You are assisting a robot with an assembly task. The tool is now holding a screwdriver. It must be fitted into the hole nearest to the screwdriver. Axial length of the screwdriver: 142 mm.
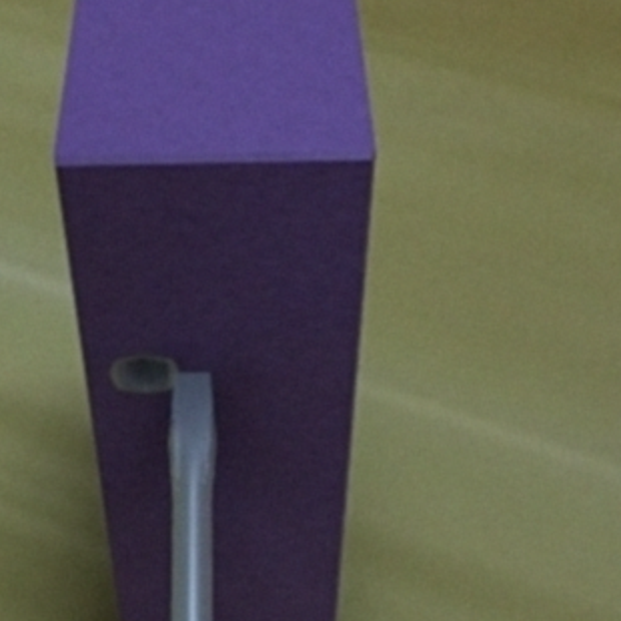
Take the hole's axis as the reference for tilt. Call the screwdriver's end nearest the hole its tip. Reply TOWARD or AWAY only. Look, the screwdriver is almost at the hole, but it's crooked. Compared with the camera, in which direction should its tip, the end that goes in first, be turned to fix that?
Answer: AWAY
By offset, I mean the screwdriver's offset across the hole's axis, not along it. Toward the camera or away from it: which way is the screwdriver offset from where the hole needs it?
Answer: Toward
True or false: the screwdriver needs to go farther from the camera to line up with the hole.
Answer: True
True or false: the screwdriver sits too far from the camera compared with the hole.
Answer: False
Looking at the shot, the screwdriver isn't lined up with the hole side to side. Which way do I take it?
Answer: Left
